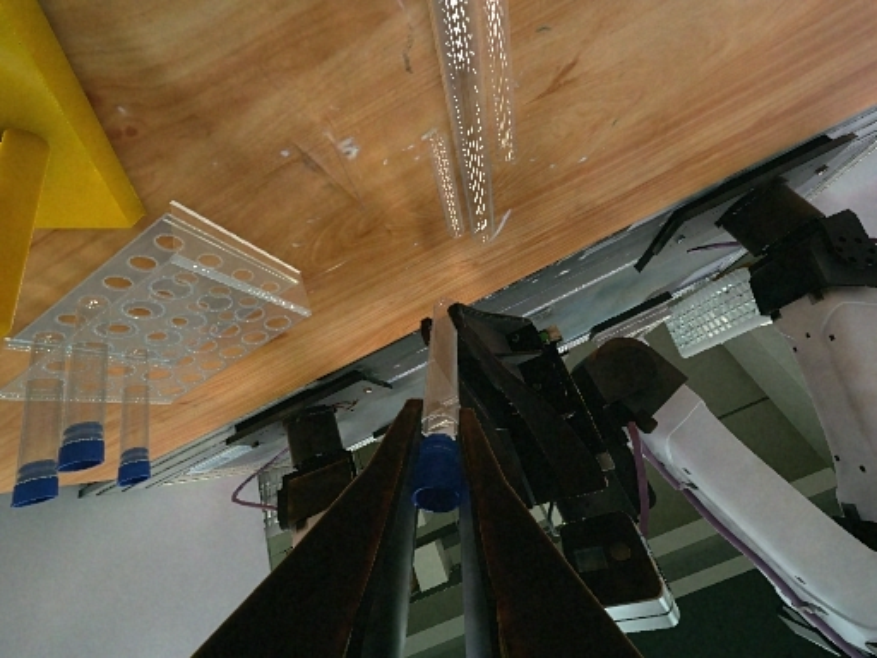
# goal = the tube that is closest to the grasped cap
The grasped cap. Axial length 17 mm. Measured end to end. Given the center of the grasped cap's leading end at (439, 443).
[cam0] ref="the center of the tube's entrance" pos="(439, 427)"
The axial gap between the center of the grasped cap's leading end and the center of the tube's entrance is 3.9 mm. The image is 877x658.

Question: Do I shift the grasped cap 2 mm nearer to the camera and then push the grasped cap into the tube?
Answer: No. Swing the grasped cap's back end 2.4° further from the camera, pivoting on its leading end. Then make that move, and guide it straight in.
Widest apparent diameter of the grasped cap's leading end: 37 px
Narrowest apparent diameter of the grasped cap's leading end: 23 px
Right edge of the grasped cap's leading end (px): (457, 444)
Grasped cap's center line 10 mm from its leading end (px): (437, 474)
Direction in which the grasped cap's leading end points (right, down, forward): [0.04, -0.53, 0.85]
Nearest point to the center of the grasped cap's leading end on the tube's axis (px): (438, 438)
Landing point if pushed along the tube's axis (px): (439, 431)
